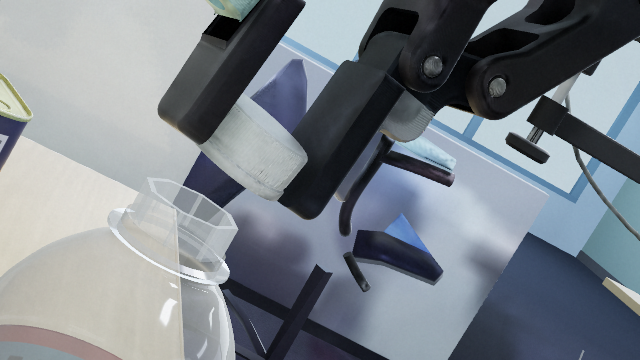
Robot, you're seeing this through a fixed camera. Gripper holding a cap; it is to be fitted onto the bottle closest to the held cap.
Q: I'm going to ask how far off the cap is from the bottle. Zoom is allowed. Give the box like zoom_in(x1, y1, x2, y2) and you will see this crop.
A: zoom_in(90, 50, 310, 270)
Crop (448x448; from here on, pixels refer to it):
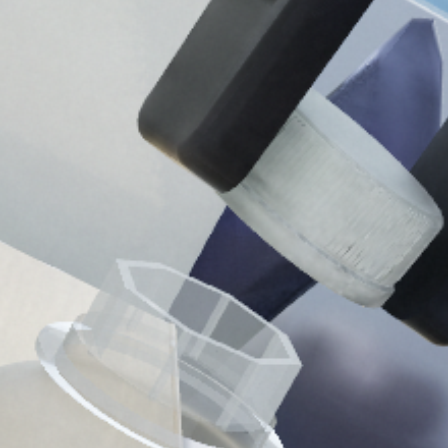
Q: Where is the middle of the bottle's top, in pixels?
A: [209, 312]
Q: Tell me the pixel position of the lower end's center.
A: [282, 222]
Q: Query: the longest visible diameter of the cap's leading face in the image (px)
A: 259 px
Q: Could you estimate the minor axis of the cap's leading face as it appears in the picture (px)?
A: 48 px
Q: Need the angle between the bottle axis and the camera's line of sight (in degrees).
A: 76 degrees
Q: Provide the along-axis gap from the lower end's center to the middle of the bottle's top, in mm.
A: 12.2 mm
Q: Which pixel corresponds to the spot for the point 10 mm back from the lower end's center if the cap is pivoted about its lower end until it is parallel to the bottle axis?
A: [325, 145]
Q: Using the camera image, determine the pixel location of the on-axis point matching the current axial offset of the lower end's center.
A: [261, 217]
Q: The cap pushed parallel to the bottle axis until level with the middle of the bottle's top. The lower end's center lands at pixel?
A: [231, 315]
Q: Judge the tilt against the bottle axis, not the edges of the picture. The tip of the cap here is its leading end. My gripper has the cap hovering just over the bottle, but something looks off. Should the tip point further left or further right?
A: Further right.
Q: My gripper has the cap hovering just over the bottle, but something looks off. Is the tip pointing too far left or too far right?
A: Too far left.
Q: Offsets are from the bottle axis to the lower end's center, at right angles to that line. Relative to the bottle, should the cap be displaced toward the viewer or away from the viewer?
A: Toward the viewer
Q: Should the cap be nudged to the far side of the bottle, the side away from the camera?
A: No
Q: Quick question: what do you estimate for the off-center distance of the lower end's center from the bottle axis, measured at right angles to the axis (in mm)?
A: 4.2 mm
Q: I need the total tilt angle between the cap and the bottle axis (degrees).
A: 12 degrees
